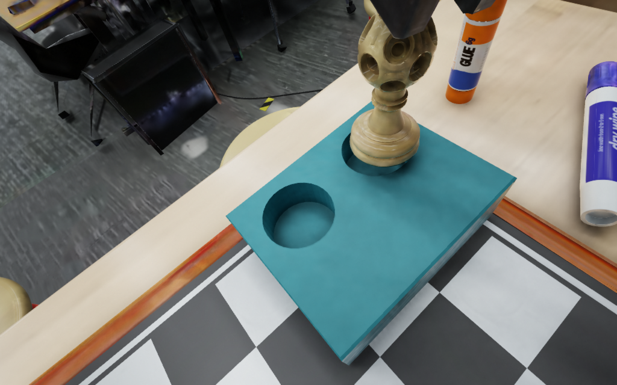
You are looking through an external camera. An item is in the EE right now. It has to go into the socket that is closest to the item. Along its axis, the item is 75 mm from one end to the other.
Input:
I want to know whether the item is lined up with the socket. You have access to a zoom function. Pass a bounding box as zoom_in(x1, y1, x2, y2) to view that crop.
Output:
zoom_in(320, 50, 520, 250)
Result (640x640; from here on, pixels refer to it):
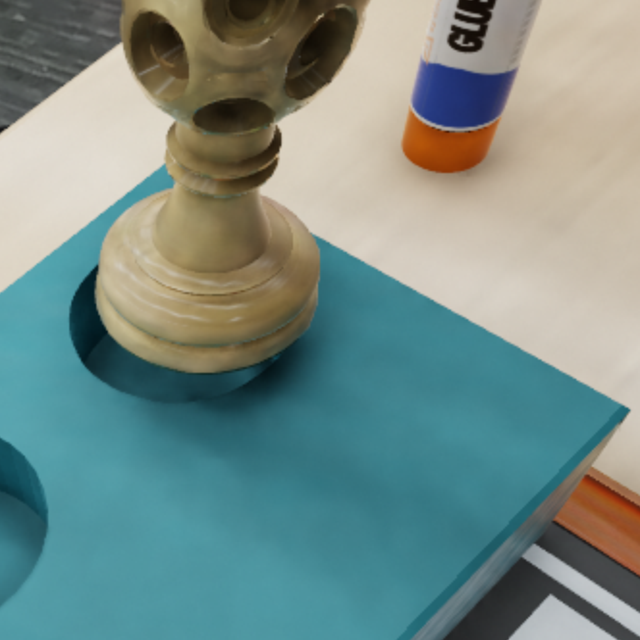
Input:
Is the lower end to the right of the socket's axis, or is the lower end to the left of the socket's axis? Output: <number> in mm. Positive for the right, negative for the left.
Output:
3.5
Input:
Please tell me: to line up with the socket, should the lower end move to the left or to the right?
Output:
left
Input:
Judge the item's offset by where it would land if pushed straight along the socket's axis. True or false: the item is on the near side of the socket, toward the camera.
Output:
True
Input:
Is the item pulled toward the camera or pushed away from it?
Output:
pulled
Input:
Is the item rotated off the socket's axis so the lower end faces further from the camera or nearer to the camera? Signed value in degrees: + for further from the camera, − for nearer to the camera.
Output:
-3
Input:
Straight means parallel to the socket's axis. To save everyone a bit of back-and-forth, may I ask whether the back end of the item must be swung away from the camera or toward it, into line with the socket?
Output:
Toward
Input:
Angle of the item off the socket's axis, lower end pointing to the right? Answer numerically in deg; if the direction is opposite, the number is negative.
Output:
-3
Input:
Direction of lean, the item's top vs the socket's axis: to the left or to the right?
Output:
right
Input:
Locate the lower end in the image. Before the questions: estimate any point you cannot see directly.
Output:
(202, 296)
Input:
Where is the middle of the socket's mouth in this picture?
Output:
(177, 313)
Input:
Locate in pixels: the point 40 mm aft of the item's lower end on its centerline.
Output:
(233, 35)
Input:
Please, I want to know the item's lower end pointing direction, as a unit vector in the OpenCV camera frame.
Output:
[0.12, 0.57, 0.81]
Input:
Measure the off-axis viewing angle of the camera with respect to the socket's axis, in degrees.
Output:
40°
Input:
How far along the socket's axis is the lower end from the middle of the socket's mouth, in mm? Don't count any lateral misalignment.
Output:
6.9 mm
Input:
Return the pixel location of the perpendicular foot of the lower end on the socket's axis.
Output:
(178, 282)
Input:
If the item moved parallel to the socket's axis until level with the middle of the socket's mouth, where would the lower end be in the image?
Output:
(201, 327)
